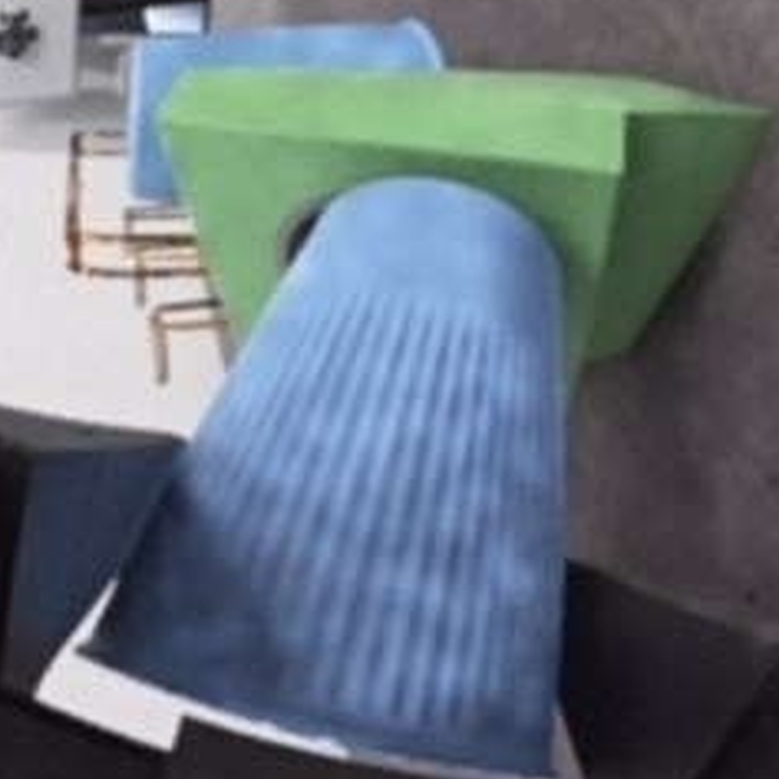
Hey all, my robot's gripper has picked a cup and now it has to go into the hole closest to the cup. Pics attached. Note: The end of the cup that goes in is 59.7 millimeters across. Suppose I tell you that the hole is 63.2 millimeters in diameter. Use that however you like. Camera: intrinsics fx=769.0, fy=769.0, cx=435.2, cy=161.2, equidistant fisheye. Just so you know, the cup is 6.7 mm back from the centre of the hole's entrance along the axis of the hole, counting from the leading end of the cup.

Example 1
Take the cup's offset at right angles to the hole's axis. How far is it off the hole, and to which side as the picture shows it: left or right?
6.9 mm to the right
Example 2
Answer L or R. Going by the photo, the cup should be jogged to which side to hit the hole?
L
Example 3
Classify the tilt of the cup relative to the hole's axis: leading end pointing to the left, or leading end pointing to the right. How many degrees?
0°
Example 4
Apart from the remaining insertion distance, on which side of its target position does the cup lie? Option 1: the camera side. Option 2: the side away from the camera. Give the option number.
1
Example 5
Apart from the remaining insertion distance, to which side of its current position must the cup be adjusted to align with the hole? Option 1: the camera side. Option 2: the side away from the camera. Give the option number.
2
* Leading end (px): (436, 261)
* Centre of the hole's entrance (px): (401, 284)
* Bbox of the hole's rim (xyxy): [286, 200, 522, 351]
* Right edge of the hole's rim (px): (518, 315)
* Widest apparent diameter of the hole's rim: 242 px
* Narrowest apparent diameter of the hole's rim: 140 px
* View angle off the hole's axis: 55°
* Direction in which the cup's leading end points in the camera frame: [0.20, -0.69, 0.70]
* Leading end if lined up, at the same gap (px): (395, 305)
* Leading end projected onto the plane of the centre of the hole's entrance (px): (442, 239)
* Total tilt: 0°
